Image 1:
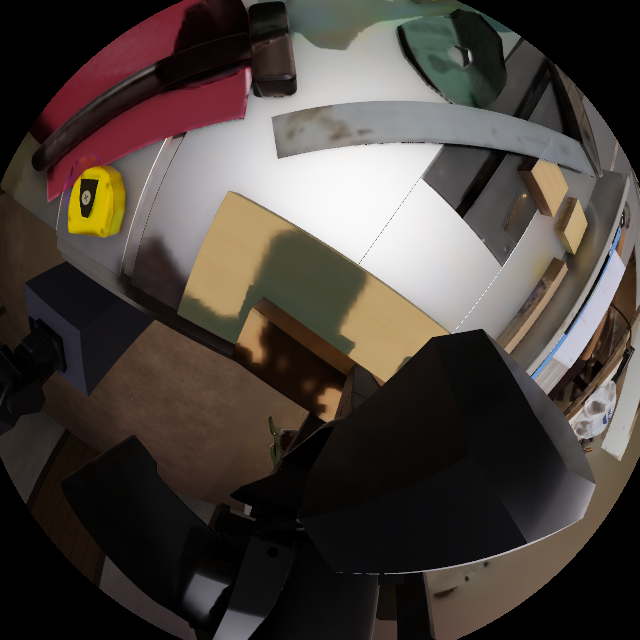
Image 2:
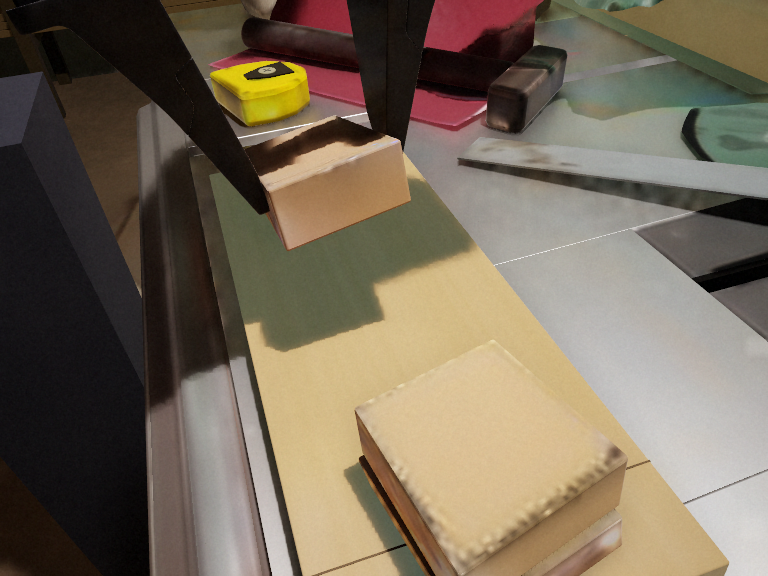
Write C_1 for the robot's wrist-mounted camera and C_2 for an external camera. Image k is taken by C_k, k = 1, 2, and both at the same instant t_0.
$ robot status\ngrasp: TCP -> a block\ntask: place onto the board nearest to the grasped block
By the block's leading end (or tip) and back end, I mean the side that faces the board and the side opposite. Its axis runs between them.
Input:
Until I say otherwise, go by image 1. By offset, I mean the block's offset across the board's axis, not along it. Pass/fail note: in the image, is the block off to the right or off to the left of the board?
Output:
Off to the left

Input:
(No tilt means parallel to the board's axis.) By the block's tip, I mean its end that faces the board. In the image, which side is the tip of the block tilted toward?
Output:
Right

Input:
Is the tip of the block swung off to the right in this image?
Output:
Yes.

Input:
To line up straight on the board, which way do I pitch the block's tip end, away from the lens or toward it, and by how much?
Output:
Toward the lens, 5.5°

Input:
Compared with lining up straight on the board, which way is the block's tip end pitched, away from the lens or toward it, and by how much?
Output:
Away from the lens, 5.5°

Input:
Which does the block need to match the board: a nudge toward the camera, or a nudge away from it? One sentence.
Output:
It needs a nudge away from the camera.

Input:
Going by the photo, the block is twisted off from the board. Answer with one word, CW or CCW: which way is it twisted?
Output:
CCW

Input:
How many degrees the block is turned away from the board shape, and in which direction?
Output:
2.4° counterclockwise
